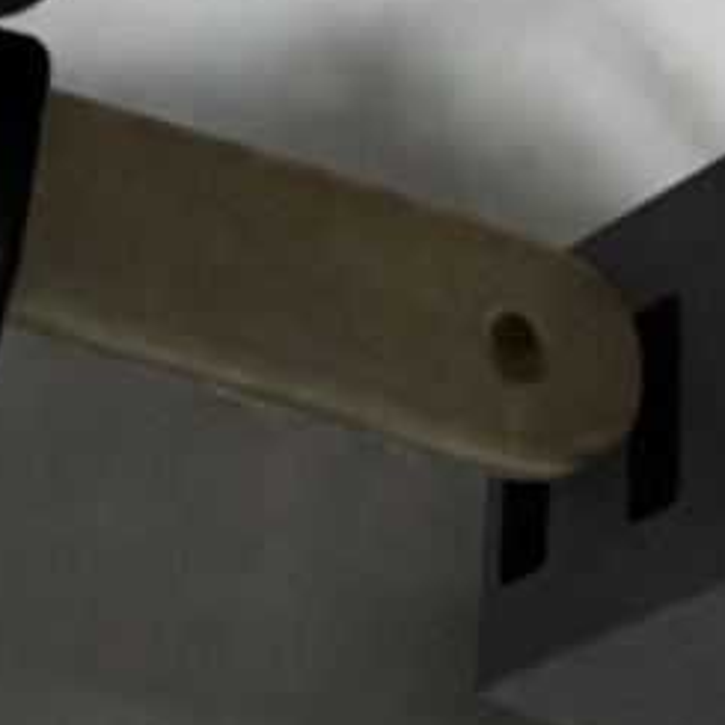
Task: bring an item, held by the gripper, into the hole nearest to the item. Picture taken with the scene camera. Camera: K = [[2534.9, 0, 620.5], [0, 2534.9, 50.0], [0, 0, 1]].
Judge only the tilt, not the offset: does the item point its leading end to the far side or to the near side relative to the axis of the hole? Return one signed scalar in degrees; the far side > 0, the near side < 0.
-7

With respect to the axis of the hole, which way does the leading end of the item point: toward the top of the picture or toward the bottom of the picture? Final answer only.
up

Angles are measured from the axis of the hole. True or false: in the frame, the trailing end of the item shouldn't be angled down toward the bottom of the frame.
True

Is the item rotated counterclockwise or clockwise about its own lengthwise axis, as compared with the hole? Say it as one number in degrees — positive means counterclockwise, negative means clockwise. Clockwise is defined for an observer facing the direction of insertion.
-4
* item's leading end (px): (628, 389)
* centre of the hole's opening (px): (653, 405)
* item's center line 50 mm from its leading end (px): (251, 276)
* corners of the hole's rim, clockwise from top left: (630, 316), (680, 288), (679, 502), (626, 527)
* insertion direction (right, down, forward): [0.73, 0.44, 0.53]
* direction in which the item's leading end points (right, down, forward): [0.84, 0.31, 0.44]
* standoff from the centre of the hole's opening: 4.6 mm
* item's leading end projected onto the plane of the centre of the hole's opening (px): (656, 403)
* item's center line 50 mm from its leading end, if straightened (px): (297, 223)
